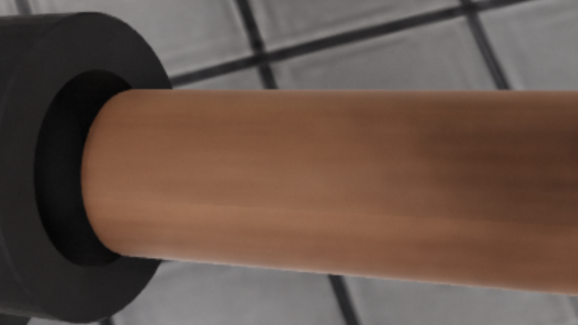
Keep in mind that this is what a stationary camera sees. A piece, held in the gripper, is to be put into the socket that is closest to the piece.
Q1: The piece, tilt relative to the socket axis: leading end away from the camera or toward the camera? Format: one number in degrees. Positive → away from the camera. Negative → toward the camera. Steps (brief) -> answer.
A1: Leading end at [123, 172]
50 mm back along its center line: [428, 186]
If it were straight, that would be at [419, 186]
The difference has a component of 9.4 px away from the camera
At about 3.03 px/mm, that's 9.4 / 3.03 = 3.1 mm
Its tail end leans asin(3.1 / 50) = 4° that way, so its leading end points toward the camera
Answer: -4
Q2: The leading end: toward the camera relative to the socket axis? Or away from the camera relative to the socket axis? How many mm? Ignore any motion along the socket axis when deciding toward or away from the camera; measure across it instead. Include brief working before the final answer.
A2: Leading end at [123, 172], socket at [98, 169]
Gap along the axis ≈ 1.3 mm
Pushed straight in, it lands at [116, 172]
Its miss has a component of 18.2 px away from the camera
Scale that way ≈ 3.84 px/mm
Offset = 18.2 / 3.84 = 4.7 mm
Answer: away, 4.7 mm
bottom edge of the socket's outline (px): [93, 268]
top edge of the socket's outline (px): [103, 69]
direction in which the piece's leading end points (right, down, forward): [-0.82, -0.08, 0.56]
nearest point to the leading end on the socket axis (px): [105, 169]
